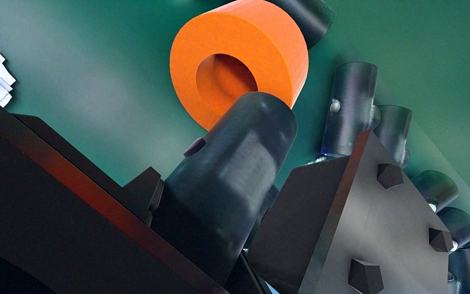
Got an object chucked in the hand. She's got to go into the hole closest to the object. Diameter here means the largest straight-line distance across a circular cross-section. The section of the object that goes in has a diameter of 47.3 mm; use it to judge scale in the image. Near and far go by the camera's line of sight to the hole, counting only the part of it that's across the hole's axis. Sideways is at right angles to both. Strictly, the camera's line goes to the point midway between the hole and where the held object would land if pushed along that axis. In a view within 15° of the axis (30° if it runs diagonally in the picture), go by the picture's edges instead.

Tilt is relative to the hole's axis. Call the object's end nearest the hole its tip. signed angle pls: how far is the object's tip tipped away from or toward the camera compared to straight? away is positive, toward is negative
-5°
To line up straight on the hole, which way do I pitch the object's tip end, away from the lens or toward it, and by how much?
Away from the lens, 5°
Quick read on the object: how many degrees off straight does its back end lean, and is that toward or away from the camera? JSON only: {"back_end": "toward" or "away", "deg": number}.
{"back_end": "away", "deg": 5}
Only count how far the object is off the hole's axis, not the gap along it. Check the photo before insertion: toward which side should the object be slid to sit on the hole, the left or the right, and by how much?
The left, 36.0 mm
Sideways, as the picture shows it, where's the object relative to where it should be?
Too far right
